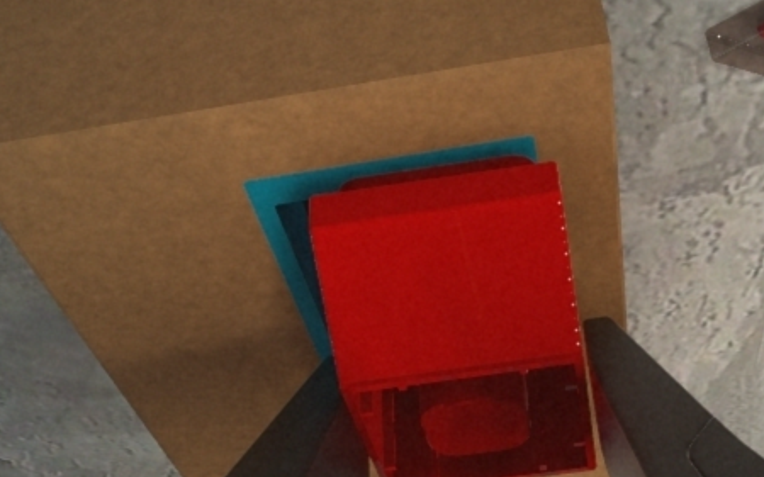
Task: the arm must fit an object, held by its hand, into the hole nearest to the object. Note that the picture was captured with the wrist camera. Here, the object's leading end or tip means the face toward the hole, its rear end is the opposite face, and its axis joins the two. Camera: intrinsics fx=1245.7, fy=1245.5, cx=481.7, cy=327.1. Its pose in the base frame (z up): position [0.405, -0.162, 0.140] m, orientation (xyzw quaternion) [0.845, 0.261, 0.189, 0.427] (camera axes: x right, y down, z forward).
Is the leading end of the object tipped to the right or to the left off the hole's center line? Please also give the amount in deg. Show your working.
Leading end at [465, 292]
20 mm back along its center line: [475, 407]
If it were straight, that would be at [477, 407]
The difference has a component of 2.9 px to the left
At about 7.13 px/mm, that's 2.9 / 7.13 = 0.4 mm
Its rear end leans asin(0.4 / 20) = 1° that way, so its leading end points to the right
=> 1° right
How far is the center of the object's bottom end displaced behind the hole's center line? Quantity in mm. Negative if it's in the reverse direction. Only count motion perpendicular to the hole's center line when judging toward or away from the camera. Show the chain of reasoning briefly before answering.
Leading end at [465, 292], hole at [433, 321]
Gap along the axis ≈ 1.2 mm
Pushed straight in, it lands at [464, 285]
Its miss has a component of 32.0 px toward the viewer
Scale that way ≈ 3.81 px/mm
Offset = 32.0 / 3.81 = 8.4 mm
=> -8.4
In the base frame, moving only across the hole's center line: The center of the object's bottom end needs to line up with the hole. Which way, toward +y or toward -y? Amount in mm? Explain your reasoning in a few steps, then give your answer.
Move to the right ≈ -5.2 mm, along [0.77, 0.63, 0.00]
Move away from the viewer ≈ 8.4 mm, along [0.63, -0.77, 0.00]
y: -5.2 × 0.63 + 8.4 × -0.77 = -9.7 mm
=> 9.7 mm -y
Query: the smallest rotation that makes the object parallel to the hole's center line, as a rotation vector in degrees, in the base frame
[-1, 1, 0]
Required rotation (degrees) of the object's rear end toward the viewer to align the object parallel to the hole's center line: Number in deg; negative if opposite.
0
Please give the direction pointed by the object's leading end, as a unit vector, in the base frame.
[0.01, 0.02, -1.00]
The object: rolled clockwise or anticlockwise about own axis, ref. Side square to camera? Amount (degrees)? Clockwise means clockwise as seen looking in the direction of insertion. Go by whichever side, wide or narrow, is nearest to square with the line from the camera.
5° anticlockwise
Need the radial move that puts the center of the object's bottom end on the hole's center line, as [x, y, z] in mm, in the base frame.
[1.3, -9.8, 0.0]
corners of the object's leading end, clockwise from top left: [332, 178], [535, 148], [568, 381], [412, 402]
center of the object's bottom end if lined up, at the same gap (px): [434, 327]
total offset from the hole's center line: 9.9 mm
